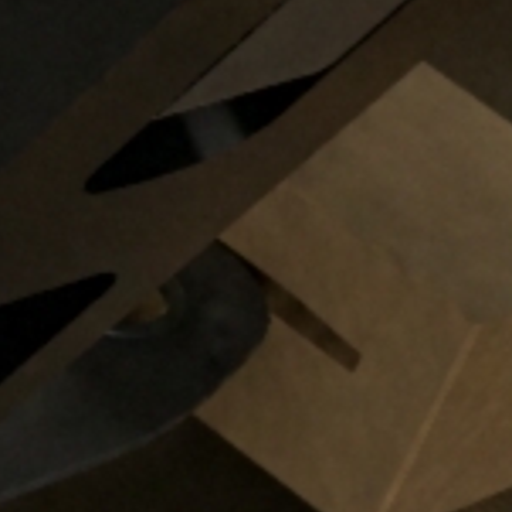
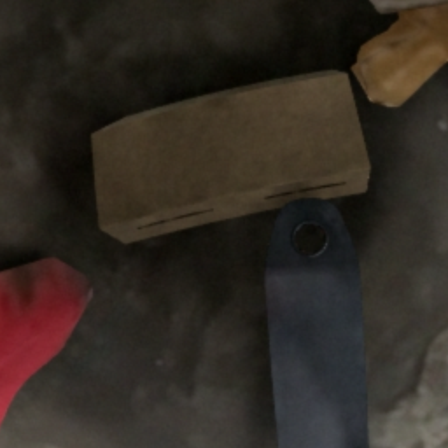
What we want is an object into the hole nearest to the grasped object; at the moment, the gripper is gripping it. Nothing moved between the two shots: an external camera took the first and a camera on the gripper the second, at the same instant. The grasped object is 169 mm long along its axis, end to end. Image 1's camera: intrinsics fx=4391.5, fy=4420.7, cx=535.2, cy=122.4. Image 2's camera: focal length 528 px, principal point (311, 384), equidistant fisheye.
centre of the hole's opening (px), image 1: (235, 268)
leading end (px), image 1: (223, 252)
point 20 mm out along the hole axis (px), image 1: (67, 319)
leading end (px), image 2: (307, 198)
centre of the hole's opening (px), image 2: (305, 190)
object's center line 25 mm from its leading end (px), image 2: (313, 289)
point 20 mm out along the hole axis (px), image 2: (318, 258)
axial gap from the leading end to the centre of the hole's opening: 3.1 mm
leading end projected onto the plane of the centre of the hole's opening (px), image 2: (304, 187)
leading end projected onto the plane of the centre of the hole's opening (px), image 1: (248, 245)
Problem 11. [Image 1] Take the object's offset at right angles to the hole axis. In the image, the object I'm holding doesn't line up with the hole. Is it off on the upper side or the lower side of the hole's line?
upper
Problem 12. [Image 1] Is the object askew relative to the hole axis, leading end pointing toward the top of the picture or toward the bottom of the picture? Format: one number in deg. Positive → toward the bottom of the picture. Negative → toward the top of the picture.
-1
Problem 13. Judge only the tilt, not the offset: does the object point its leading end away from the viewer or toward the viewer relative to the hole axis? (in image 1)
toward
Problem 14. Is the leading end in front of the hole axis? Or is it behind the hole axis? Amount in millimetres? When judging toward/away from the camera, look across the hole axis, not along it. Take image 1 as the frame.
1.5 mm in front
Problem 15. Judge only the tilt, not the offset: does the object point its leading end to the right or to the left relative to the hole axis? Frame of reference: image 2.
right
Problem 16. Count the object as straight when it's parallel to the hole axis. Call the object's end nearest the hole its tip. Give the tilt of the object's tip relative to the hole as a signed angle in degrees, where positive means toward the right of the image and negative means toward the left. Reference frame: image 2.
+7°
